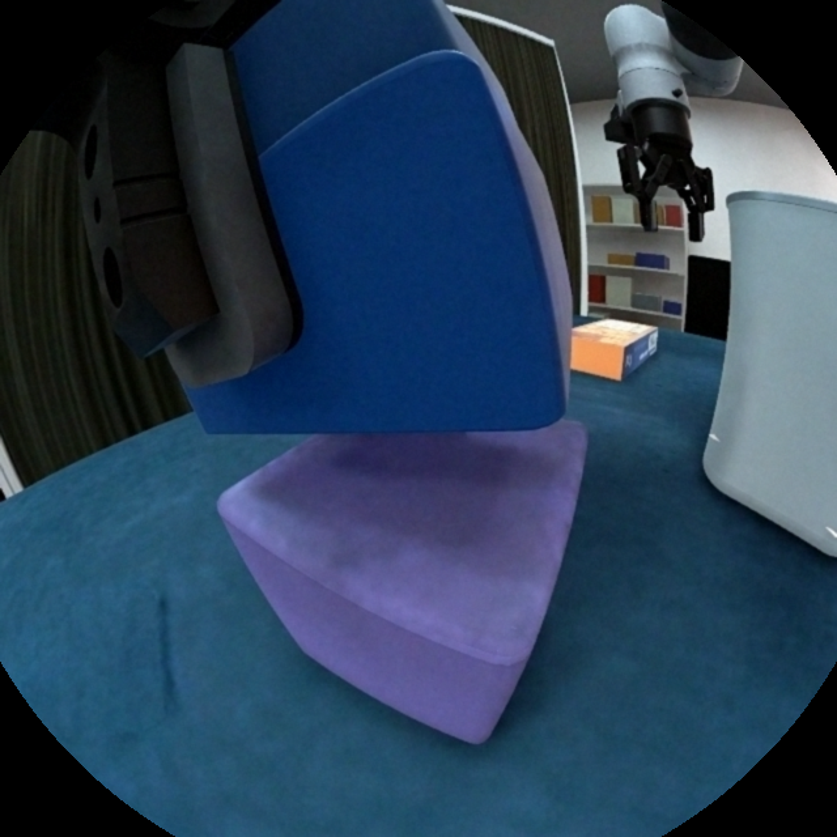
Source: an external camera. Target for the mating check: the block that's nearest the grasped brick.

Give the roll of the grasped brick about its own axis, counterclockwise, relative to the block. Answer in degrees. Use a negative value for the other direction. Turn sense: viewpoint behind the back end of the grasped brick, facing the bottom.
4.4

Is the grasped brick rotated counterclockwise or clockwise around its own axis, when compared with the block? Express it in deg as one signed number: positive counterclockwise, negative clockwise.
4.4

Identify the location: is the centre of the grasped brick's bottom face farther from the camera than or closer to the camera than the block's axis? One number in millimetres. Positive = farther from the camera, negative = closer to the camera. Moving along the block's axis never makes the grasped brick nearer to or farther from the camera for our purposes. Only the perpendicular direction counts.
1.2

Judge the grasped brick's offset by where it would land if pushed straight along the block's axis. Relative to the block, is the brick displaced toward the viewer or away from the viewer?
Away from the viewer

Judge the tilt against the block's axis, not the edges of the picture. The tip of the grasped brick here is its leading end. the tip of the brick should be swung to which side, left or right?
left

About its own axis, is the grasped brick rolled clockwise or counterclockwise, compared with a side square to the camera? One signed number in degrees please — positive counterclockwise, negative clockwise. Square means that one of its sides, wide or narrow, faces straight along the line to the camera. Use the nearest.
-31.7

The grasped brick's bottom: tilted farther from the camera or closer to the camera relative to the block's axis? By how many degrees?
Farther, 0.3°

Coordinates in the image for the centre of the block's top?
(417, 458)

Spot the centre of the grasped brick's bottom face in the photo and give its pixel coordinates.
(406, 349)

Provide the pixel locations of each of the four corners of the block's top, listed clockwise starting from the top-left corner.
(212, 494), (382, 390), (587, 420), (521, 652)

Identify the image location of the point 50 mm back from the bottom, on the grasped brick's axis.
(334, 120)

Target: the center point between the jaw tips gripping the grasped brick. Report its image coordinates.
(382, 292)

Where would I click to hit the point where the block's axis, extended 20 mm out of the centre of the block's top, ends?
(409, 371)

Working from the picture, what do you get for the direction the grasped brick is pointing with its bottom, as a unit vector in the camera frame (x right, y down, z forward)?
[0.27, 0.87, 0.41]

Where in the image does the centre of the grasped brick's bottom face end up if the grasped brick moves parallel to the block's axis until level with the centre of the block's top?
(416, 455)
